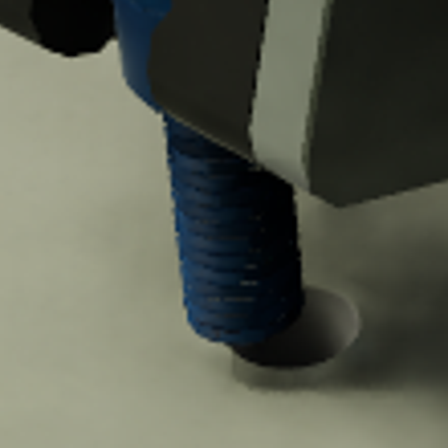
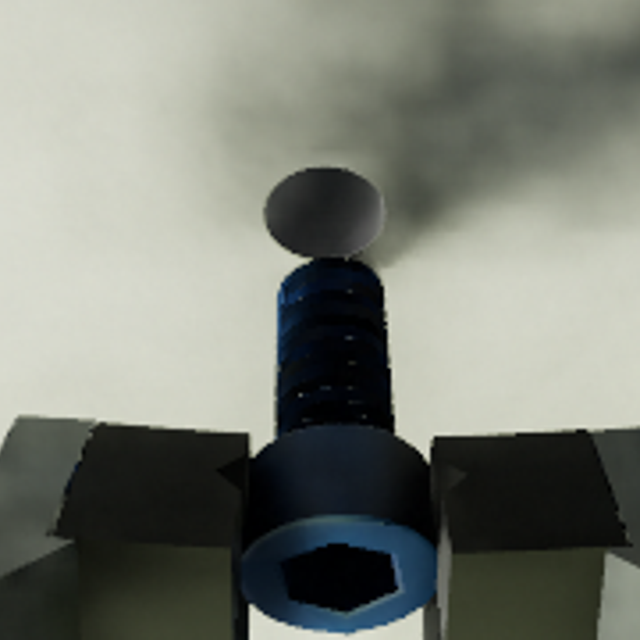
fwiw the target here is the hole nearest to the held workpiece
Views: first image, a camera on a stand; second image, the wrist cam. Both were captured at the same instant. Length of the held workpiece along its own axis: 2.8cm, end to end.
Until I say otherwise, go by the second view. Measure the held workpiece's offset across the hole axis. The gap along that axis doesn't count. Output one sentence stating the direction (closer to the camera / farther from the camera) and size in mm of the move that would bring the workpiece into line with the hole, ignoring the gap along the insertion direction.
Move it 4.3 mm closer to the camera.
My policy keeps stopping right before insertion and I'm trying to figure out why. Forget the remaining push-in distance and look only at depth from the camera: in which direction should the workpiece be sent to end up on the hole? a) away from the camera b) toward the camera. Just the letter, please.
b
